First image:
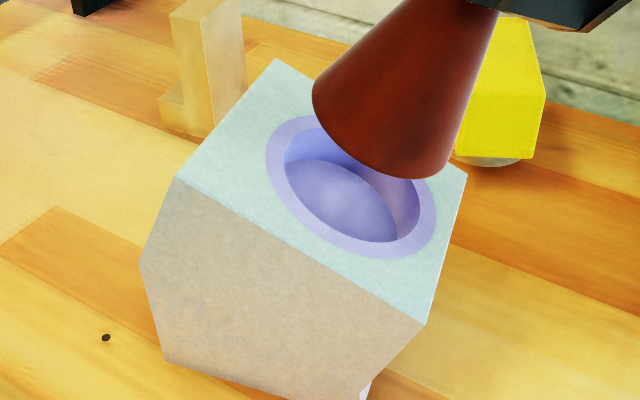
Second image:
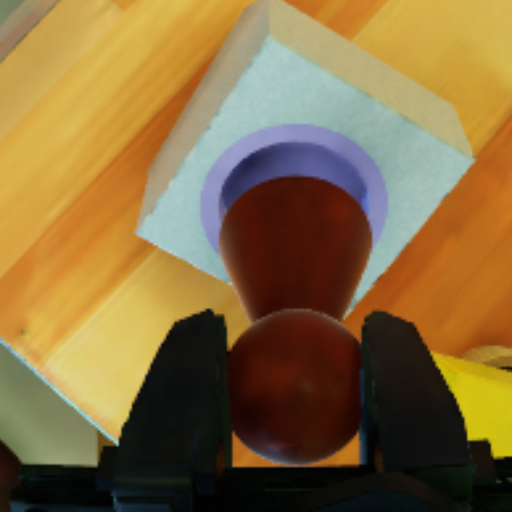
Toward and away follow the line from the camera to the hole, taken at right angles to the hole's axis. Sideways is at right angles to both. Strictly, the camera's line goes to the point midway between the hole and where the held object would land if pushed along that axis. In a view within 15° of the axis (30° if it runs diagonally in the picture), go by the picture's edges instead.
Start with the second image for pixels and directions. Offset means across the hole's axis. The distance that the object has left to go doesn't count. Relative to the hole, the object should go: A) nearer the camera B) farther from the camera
B
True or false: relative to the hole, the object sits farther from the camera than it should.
False
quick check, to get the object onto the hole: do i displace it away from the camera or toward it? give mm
away from the camera, 3.5 mm
